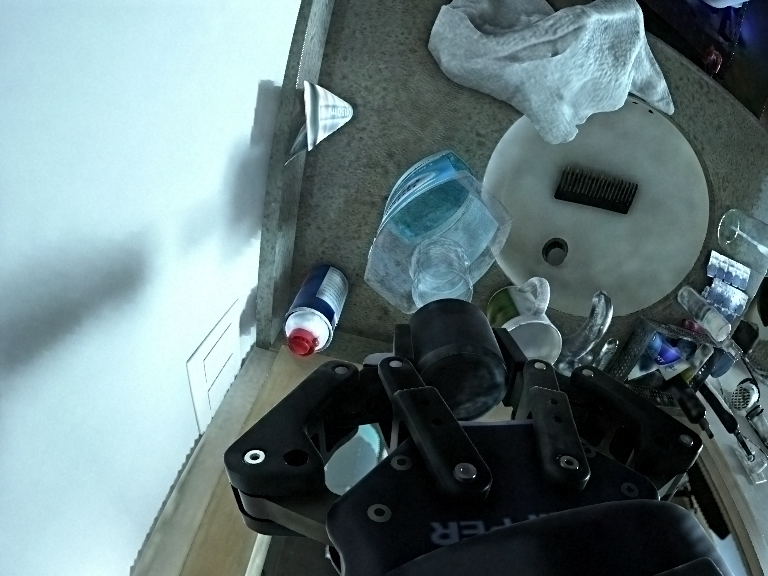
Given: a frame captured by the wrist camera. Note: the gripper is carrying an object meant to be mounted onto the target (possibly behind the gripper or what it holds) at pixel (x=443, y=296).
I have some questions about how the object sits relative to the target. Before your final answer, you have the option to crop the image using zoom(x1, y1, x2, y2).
zoom(320, 210, 540, 430)
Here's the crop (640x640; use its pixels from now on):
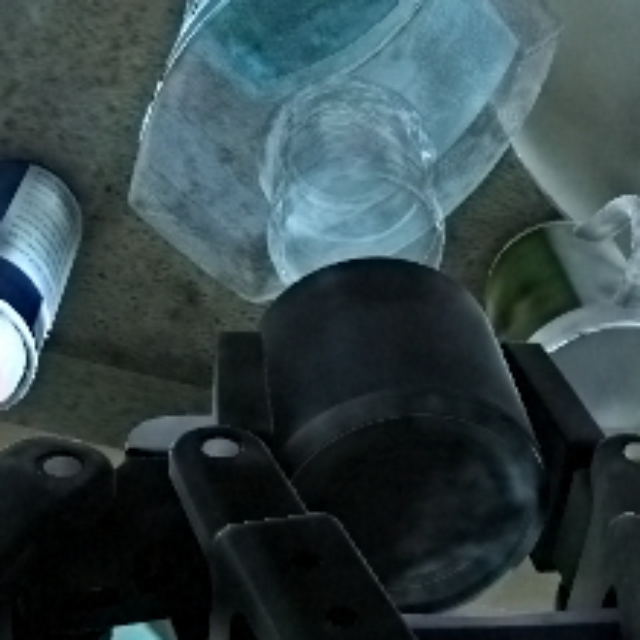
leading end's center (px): (371, 367)
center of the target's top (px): (357, 251)
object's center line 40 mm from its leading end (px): (406, 512)
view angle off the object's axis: 31°
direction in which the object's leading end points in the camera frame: [0.03, -0.38, 0.92]
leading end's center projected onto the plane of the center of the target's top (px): (358, 252)
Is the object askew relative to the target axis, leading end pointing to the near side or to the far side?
far side
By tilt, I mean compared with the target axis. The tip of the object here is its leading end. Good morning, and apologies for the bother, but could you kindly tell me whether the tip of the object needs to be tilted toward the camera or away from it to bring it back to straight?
Toward
